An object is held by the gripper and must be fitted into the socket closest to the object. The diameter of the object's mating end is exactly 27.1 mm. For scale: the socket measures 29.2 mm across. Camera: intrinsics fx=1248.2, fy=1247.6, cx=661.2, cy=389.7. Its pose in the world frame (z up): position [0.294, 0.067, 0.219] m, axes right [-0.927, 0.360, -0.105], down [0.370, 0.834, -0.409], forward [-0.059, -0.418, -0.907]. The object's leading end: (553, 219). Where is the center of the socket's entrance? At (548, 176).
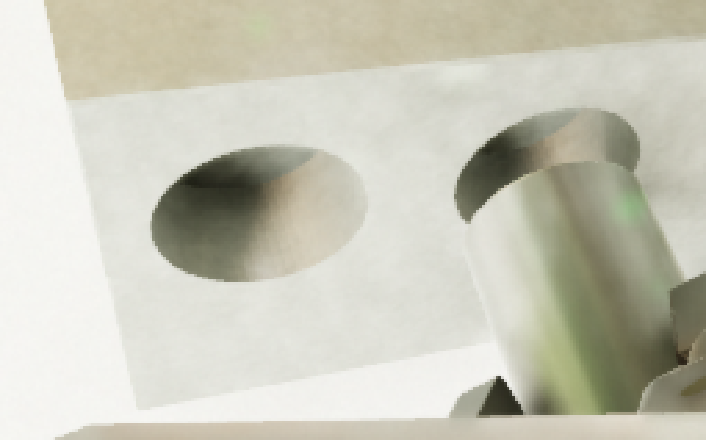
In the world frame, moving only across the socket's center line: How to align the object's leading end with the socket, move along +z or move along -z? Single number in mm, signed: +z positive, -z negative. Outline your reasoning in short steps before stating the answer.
Move right ≈ 1.8 mm, along [-1.00, 0.00, 0.04]
Move to the far side ≈ 7.3 mm, along [-0.04, 0.00, -1.00]
z: 1.8 × 0.04 + 7.3 × -1.0 = -7.2 mm
So: -7.2

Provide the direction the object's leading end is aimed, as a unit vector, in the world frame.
[0.00, -1.00, 0.03]

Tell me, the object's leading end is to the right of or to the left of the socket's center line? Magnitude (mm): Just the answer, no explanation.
left, 1.8 mm

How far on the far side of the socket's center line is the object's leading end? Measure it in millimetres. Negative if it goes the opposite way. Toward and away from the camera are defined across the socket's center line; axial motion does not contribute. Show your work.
Leading end at (553, 219), socket at (548, 176)
Gap along the axis ≈ 12.3 mm
Pushed straight in, it lands at (525, 153)
Its miss has a component of 30.0 px to the near side
Scale that way ≈ 4.1 px/mm
Offset = 30.0 / 4.1 = 7.3 mm
So: -7.3

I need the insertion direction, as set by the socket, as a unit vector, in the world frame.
[0.00, -1.00, 0.00]

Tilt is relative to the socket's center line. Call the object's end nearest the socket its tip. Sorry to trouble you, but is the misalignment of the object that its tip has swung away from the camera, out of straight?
No

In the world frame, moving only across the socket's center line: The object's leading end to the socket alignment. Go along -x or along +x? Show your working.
Move right ≈ 1.8 mm, along [-1.00, 0.00, 0.04]
Move to the far side ≈ 7.3 mm, along [-0.04, 0.00, -1.00]
x: 1.8 × -1.0 + 7.3 × -0.04 = -2.1 mm
So: -x
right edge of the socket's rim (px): (638, 139)
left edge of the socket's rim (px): (458, 213)
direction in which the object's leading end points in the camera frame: [-0.36, -0.85, 0.39]
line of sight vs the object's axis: 58°
